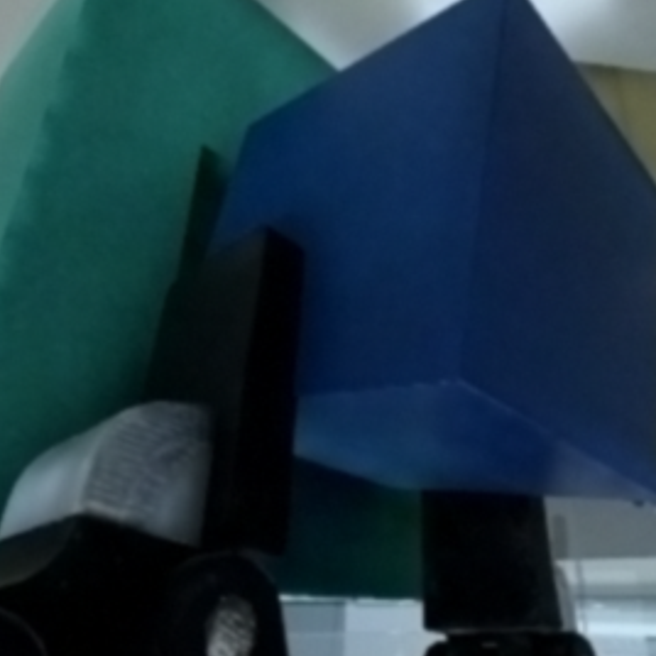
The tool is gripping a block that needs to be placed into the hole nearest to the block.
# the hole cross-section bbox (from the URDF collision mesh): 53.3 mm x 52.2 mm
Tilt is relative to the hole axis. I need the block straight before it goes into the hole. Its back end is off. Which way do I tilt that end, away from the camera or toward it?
Away from the camera.

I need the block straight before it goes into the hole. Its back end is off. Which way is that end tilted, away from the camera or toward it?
Toward the camera.

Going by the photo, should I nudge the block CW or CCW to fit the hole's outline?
Nudge it 3.8° CCW.

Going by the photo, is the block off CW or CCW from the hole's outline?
It's off 3.8° CW.

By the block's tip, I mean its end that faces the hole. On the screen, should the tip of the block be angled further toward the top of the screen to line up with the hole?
No

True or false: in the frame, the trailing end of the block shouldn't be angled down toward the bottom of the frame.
True

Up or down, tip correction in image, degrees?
Down 6.3°
